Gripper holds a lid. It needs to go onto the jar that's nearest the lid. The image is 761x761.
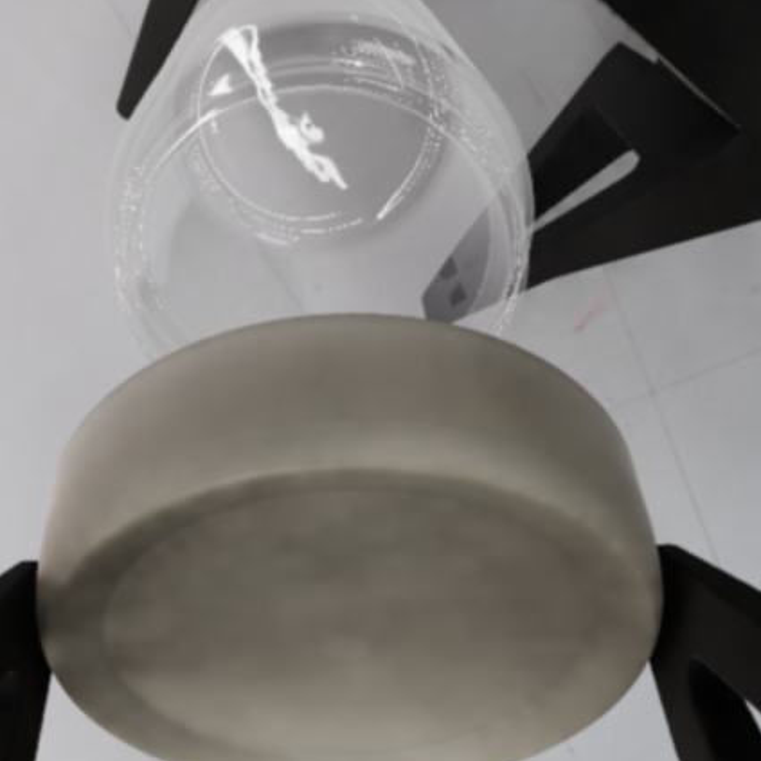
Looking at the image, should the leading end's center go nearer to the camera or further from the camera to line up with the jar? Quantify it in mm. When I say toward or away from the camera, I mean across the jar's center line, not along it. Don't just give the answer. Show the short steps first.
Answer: Leading end at [339, 541], jar at [320, 287]
Gap along the axis ≈ 41.7 mm
Pushed straight on, it lands at [330, 383]
Its miss has a component of 95.5 px further from the camera
Scale that way ≈ 4.67 px/mm
Offset = 95.5 / 4.67 = 20.4 mm
Answer: 20.4 mm nearer

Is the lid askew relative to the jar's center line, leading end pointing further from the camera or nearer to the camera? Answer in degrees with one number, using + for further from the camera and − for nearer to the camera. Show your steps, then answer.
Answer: Leading end at [339, 541]
20 mm back along its center line: [346, 667]
If it were straight, that would be at [346, 656]
The difference has a component of 12.6 px further from the camera
At about 5.01 px/mm, that's 12.6 / 5.01 = 2.5 mm
Its back end leans asin(2.5 / 20) = 7° that way, so its leading end points nearer to the camera
Answer: -7

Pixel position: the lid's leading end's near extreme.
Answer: [329, 312]

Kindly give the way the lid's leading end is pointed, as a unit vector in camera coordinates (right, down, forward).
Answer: [0.01, -0.65, 0.76]

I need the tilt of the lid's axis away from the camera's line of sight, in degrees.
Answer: 52
